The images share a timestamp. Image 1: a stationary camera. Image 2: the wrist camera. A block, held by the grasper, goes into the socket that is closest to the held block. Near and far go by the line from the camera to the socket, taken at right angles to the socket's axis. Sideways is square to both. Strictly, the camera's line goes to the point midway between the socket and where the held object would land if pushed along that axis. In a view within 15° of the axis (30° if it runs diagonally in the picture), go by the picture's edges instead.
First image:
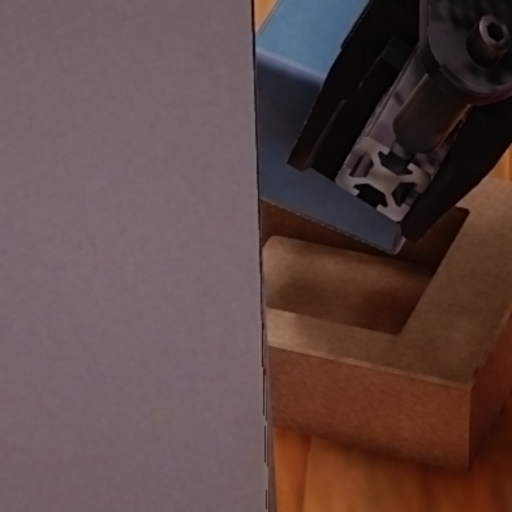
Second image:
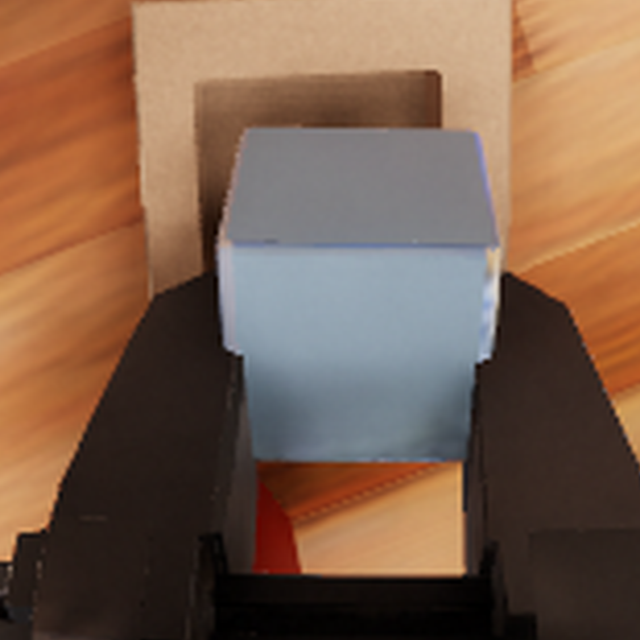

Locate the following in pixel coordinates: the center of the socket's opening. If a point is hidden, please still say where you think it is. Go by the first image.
(331, 249)

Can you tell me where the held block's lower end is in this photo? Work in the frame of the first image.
(342, 159)

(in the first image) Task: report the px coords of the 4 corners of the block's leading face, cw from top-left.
(292, 65), (464, 134), (395, 260), (217, 185)

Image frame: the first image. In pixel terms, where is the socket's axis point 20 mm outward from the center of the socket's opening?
(329, 143)

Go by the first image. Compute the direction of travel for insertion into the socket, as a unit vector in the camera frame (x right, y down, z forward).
[0.07, 0.79, 0.60]

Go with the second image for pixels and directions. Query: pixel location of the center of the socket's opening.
(322, 196)

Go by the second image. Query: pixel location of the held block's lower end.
(360, 228)

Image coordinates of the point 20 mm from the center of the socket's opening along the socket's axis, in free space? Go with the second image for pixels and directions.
(340, 233)

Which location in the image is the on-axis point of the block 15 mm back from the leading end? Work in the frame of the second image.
(359, 291)

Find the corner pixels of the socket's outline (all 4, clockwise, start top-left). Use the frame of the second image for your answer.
(192, 80), (442, 69), (443, 303), (206, 320)

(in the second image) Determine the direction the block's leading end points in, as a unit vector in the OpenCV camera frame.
[-0.05, -0.50, 0.87]

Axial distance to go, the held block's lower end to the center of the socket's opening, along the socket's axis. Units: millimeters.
15 mm

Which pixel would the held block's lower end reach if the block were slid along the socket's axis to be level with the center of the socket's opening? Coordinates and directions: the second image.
(345, 200)

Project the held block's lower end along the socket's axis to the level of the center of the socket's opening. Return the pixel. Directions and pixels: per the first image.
(343, 238)

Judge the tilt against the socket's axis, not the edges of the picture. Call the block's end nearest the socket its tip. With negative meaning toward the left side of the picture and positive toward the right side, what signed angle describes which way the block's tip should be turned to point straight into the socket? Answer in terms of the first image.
+10°

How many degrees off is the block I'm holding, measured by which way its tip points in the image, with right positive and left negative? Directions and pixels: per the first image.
-10°

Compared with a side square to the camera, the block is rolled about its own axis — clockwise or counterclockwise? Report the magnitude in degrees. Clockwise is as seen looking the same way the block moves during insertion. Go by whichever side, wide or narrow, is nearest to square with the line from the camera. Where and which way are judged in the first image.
Clockwise, 12 degrees

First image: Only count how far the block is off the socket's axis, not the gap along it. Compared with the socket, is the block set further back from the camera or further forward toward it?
Further back

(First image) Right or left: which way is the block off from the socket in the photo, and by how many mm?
Right, 2 mm

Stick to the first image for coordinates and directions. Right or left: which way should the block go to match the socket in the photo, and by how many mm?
Left, 2 mm

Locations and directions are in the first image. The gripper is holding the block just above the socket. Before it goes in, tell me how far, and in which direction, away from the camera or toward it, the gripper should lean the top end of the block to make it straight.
14 degrees, away from the camera

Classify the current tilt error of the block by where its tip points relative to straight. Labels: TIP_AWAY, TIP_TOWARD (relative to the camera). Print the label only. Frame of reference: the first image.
TIP_AWAY

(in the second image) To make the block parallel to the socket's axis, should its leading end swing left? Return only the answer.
Yes
